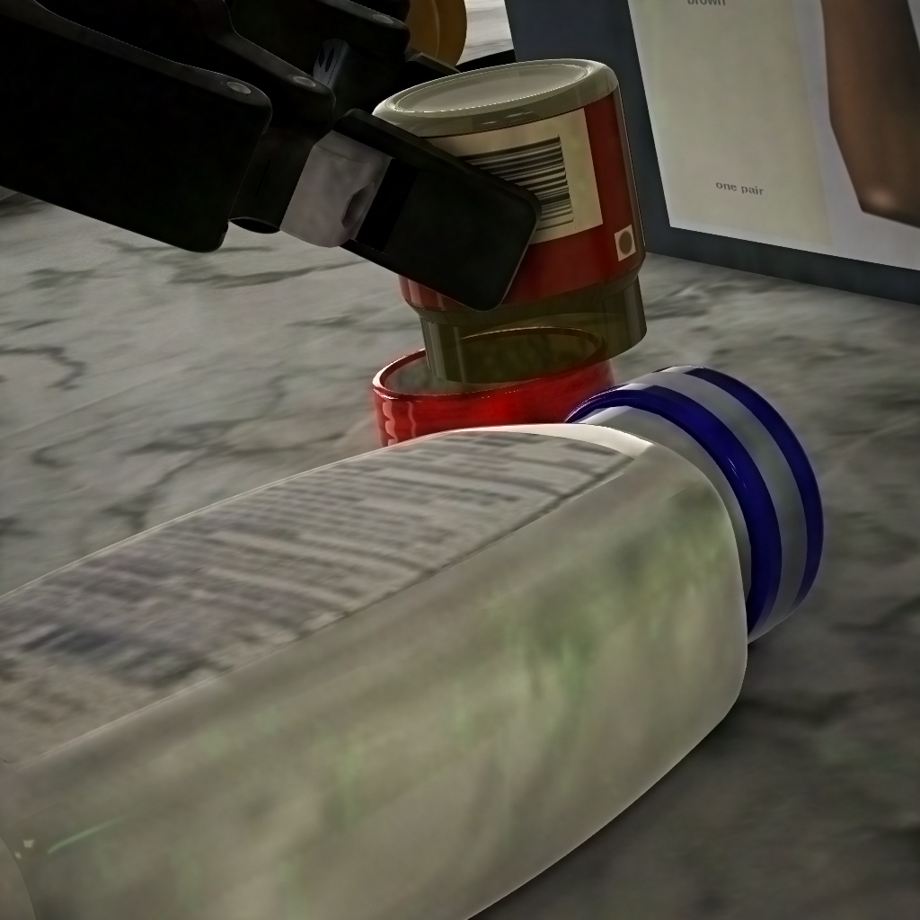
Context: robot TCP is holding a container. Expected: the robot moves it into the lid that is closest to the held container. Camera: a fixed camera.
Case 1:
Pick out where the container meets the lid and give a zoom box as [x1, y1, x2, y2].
[310, 0, 880, 570]
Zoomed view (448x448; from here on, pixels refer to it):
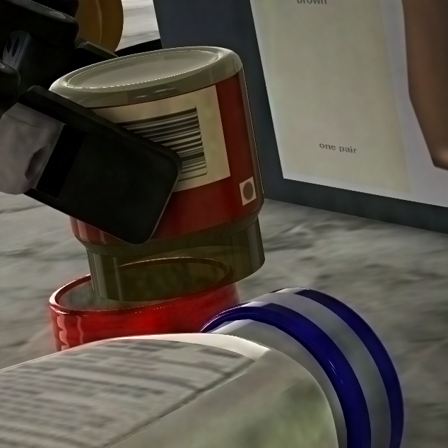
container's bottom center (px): (178, 273)
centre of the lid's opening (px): (140, 283)
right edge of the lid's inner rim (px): (227, 268)
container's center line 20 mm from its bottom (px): (163, 189)
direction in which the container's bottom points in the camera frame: [0.18, 0.94, 0.30]
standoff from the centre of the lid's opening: 1.0 mm
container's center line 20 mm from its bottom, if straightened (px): (164, 189)
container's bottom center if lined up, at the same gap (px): (139, 279)
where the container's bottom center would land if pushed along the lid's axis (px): (179, 277)
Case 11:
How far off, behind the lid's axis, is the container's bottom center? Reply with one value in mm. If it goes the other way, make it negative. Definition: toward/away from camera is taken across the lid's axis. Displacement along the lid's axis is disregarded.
-0.8
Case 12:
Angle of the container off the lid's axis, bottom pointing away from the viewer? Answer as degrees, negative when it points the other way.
+1
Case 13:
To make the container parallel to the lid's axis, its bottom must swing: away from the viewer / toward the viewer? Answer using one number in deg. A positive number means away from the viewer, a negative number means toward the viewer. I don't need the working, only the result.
-1
